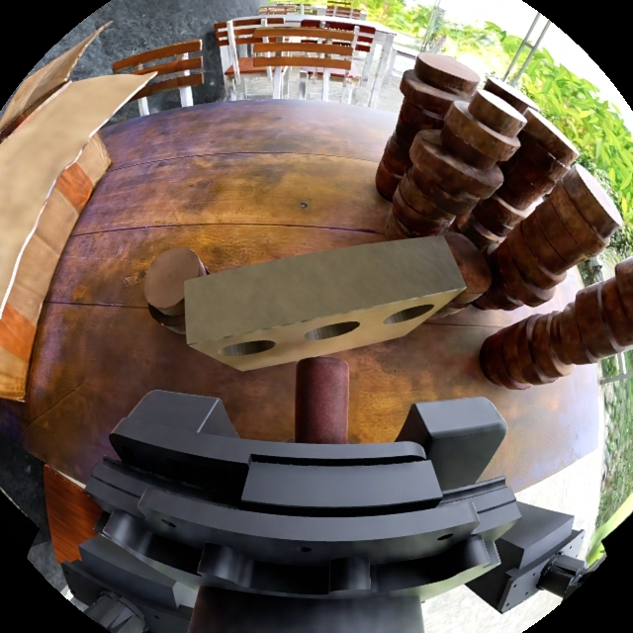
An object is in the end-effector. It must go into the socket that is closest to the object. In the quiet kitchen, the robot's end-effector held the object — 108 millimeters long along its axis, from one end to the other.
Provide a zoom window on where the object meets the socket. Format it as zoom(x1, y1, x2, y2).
zoom(180, 290, 370, 480)
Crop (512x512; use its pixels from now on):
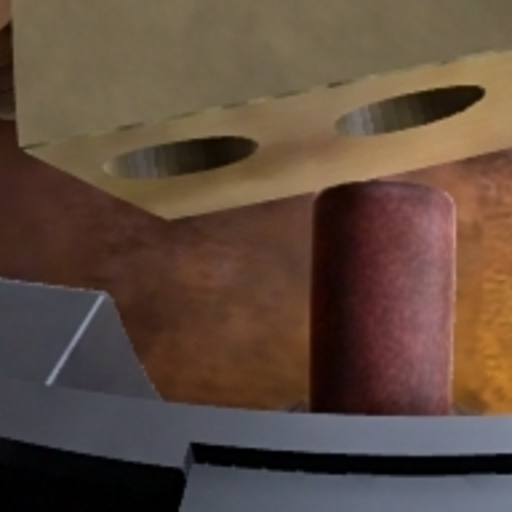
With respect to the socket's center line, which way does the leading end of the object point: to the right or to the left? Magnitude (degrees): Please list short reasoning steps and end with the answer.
Leading end at (383,187)
30 mm back along its center line: (381,320)
If it were straight, that would be at (413,316)
The difference has a component of 32.6 px to the left
At about 4.52 px/mm, that's 32.6 / 4.52 = 7.2 mm
Its rear end leans asin(7.2 / 30) = 14° that way, so its leading end points to the right
Final answer: Right, 14°
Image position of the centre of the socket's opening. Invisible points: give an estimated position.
(409,112)
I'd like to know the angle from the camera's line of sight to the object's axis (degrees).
81°
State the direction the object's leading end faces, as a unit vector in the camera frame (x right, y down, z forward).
[0.02, -0.95, 0.31]
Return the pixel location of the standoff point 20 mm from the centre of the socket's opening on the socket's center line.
(430,200)
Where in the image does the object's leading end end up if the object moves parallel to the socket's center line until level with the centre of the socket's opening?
(370,129)
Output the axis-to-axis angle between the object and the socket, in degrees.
14°
